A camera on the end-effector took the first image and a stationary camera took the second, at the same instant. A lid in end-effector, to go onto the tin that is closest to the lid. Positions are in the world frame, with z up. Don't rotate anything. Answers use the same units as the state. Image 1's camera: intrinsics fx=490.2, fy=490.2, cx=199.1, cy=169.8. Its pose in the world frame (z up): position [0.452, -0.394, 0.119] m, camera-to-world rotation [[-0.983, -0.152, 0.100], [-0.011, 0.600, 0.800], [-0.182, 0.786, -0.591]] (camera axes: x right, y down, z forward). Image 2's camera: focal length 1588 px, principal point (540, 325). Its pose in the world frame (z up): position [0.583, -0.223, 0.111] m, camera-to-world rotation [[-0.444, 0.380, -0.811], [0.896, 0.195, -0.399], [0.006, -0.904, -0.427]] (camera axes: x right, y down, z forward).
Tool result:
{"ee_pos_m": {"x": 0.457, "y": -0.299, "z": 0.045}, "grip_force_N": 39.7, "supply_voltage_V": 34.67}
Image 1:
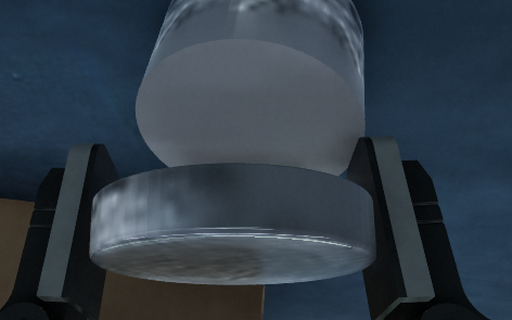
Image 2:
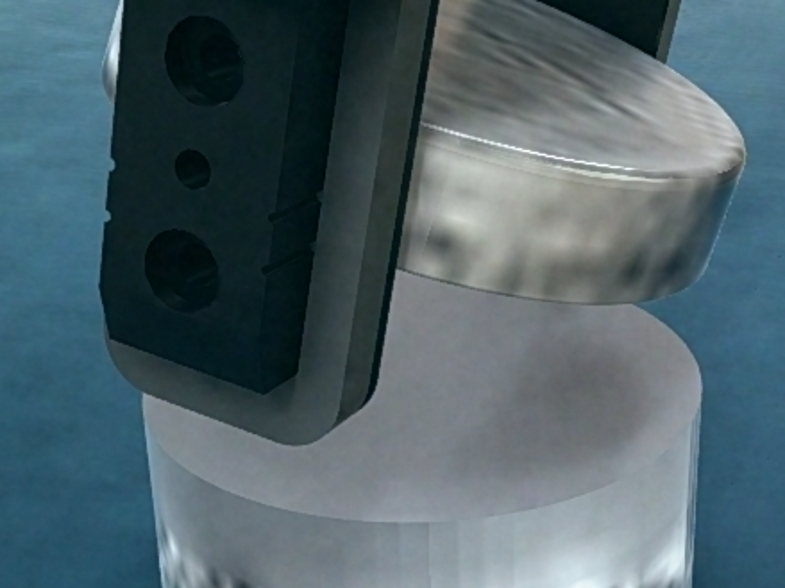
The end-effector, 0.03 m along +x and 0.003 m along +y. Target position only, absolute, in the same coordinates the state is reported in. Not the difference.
{"x": 0.487, "y": -0.296, "z": 0.045}
